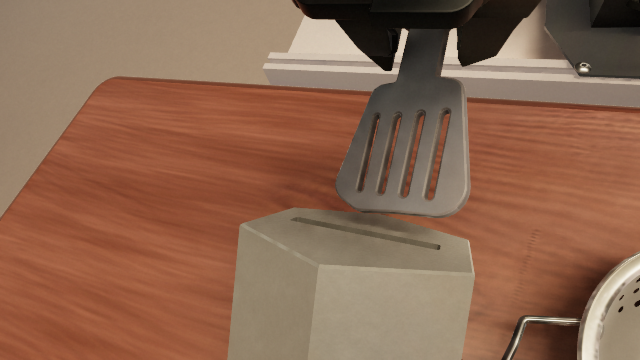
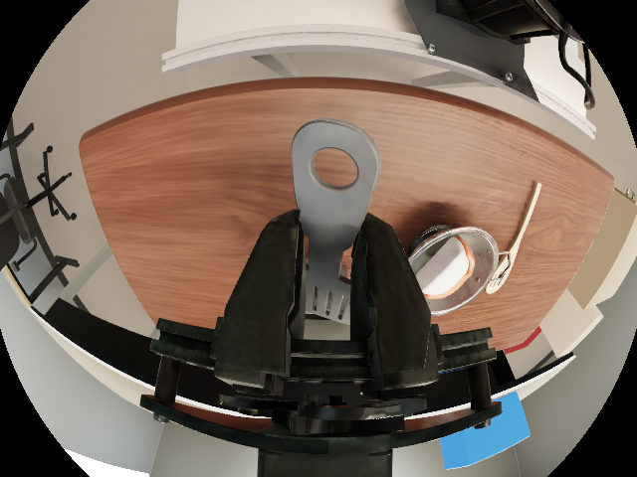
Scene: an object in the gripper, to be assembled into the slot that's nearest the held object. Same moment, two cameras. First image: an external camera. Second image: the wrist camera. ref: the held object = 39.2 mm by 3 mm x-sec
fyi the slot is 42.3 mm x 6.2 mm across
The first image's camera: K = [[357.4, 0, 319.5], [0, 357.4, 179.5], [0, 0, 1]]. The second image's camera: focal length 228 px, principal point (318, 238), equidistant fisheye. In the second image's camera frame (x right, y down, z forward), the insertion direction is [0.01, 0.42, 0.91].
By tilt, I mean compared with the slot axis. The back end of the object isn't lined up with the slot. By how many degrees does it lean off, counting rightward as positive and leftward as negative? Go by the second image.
+2°

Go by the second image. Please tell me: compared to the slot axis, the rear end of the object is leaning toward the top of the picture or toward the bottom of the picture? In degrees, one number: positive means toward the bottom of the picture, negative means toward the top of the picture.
-19

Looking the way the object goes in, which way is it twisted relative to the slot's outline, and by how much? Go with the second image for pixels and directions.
Clockwise, 20°

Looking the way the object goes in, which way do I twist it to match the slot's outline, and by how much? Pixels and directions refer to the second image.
Counterclockwise, 20°

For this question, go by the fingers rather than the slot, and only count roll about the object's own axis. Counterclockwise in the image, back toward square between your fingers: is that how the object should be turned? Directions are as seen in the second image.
Yes

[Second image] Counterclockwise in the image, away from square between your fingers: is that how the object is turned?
No

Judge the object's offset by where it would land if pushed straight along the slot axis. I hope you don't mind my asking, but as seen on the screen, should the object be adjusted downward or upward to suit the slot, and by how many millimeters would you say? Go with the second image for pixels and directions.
Upward, 1 mm

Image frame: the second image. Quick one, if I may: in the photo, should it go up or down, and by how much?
Up, 1 mm

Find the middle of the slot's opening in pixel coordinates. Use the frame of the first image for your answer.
(361, 231)

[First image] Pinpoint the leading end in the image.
(388, 216)

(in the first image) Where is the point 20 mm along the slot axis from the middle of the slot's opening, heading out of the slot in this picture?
(370, 160)

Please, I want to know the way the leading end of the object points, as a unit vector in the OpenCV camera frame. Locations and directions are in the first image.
[-0.25, 0.95, -0.20]

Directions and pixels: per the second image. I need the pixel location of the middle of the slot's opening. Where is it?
(308, 314)

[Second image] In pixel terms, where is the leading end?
(320, 314)

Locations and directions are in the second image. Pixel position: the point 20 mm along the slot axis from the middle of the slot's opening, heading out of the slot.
(306, 310)

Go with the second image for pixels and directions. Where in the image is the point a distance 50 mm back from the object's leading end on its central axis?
(326, 257)

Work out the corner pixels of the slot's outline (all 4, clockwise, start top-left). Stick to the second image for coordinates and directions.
(272, 306), (345, 309), (345, 320), (272, 317)

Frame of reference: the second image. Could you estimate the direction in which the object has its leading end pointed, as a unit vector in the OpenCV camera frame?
[-0.03, 0.69, 0.72]

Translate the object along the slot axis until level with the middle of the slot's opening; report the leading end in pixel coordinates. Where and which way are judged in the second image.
(321, 315)

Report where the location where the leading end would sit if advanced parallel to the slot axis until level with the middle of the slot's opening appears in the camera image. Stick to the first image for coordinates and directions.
(386, 237)
